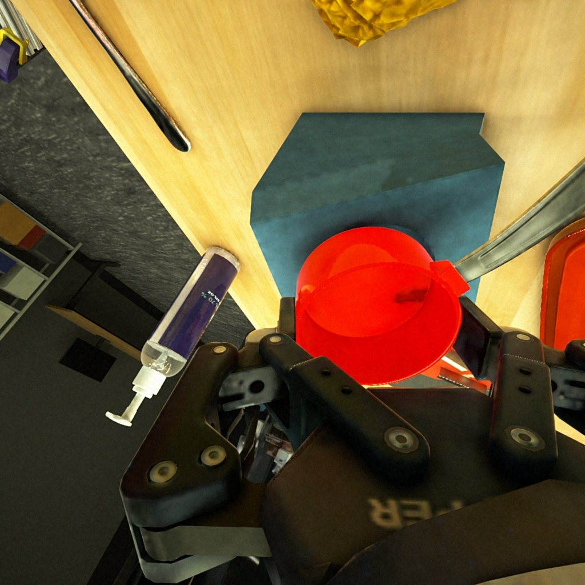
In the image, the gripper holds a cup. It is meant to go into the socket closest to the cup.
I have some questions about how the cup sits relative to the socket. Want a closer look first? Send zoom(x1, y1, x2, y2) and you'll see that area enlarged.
zoom(230, 130, 480, 380)
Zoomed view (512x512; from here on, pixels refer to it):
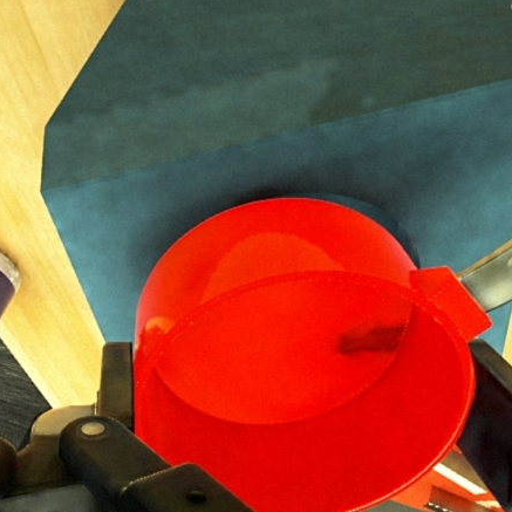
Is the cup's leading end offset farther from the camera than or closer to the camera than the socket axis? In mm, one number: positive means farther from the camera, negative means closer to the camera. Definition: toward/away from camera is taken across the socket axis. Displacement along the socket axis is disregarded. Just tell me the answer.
-9.2
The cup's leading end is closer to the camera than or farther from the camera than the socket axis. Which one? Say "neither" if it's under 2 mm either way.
closer
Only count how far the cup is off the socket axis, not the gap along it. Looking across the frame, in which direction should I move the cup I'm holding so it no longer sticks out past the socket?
To the right.
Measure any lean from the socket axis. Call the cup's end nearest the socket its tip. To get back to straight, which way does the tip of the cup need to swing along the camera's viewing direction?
Toward the camera
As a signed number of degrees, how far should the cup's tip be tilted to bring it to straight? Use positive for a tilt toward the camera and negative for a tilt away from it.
+12°
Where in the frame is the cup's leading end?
x=274, y=321
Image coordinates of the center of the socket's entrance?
x=281, y=302
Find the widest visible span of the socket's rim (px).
278
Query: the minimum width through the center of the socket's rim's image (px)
185
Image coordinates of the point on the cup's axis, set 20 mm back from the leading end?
x=286, y=371
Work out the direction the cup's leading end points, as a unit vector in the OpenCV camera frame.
[0.02, -0.59, 0.81]
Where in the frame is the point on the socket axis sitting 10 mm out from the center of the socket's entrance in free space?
x=288, y=329
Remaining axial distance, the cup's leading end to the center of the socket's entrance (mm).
14.1 mm
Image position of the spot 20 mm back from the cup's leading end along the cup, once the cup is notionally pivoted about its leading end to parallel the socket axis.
x=288, y=383
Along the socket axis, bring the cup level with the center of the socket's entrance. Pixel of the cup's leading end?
x=264, y=283
